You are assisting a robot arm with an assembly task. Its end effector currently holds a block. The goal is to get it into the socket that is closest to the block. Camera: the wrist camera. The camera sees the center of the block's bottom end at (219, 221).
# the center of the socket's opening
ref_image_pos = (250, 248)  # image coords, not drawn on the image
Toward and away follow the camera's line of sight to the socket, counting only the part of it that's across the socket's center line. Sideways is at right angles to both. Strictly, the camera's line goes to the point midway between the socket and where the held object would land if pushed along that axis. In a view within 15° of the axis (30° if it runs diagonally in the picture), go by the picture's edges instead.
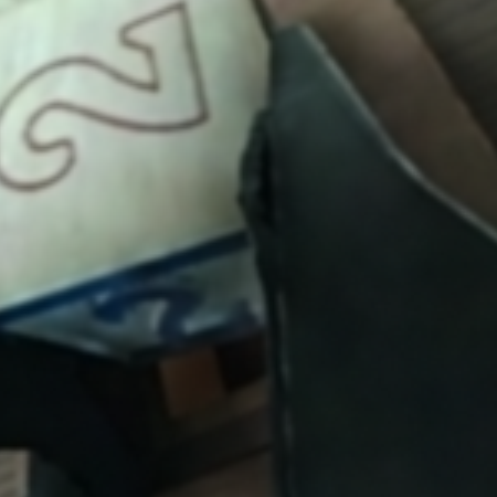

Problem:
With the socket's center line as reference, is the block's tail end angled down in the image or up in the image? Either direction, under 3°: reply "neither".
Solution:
neither
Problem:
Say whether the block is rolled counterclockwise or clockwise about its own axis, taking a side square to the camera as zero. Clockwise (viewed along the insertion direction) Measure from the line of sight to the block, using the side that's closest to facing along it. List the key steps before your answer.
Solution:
Across its leading end, its midline runs from (117, 255) to (329, 185)
Square to the camera, that would run from (141, 309) to (295, 135)
So it's rolled about 34° clockwise
Answer: Clockwise
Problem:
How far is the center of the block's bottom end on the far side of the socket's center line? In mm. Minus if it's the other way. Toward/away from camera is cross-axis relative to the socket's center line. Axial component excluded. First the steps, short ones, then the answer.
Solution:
Leading end at (219, 221), socket at (250, 248)
Gap along the axis ≈ 3.1 mm
Pushed straight in, it lands at (230, 231)
Its miss has a component of 26.4 px farther from the camera
Scale that way ≈ 6.44 px/mm
Offset = 26.4 / 6.44 = 4.1 mm
Answer: 4.1
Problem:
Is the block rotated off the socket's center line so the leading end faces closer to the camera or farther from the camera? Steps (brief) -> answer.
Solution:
If it were straight, the block would be seen about 38° from end-on
It's seen about 29° from end-on
Its tail end leans 38 - 29 = 9° closer to the camera, so its leading end points farther from the camera
Answer: Farther
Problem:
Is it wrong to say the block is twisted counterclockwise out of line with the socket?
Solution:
Yes
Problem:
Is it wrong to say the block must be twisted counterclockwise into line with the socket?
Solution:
No
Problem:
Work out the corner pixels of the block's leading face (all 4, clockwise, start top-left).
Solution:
(105, 156), (300, 83), (363, 304), (131, 370)
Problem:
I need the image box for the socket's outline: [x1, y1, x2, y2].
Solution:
[125, 98, 420, 420]
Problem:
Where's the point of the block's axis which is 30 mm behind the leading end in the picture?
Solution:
(89, 107)
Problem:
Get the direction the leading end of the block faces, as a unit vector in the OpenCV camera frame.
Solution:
[0.33, 0.34, 0.88]
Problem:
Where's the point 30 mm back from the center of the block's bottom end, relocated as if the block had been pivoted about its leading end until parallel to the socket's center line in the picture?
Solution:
(63, 84)
